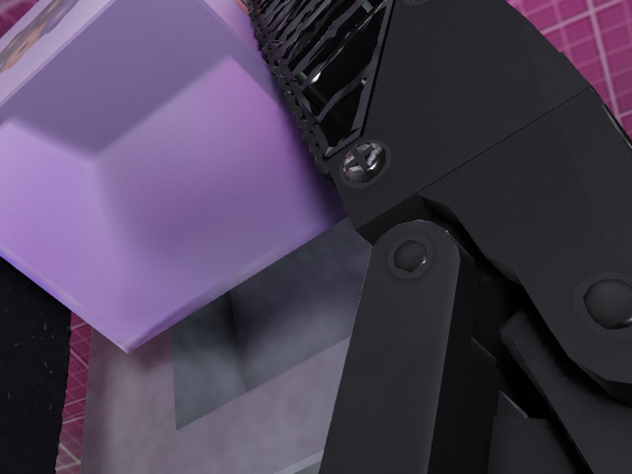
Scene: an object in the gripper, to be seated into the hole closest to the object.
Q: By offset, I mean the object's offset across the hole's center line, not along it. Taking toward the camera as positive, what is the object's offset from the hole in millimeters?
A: -4.7 mm
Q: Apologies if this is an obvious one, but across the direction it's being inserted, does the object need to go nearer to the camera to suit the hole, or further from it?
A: nearer
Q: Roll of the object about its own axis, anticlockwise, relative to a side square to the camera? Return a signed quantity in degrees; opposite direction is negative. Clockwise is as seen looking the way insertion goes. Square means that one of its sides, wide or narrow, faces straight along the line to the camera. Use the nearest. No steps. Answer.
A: -23.7
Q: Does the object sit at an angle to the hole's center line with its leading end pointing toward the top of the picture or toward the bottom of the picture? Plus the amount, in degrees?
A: 1.9° down
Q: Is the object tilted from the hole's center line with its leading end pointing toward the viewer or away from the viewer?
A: Toward
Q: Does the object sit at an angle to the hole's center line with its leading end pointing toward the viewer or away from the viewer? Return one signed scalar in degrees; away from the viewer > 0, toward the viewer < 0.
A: -3.5
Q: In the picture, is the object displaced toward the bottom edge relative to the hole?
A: No
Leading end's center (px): [234, 179]
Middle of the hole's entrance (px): [275, 226]
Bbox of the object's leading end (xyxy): [130, 40, 394, 358]
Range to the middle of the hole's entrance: 15.8 cm
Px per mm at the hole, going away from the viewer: 2.8
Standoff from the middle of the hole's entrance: 14.6 mm
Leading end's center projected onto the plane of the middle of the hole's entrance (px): [271, 211]
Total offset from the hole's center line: 5.3 mm
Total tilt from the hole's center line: 4.0°
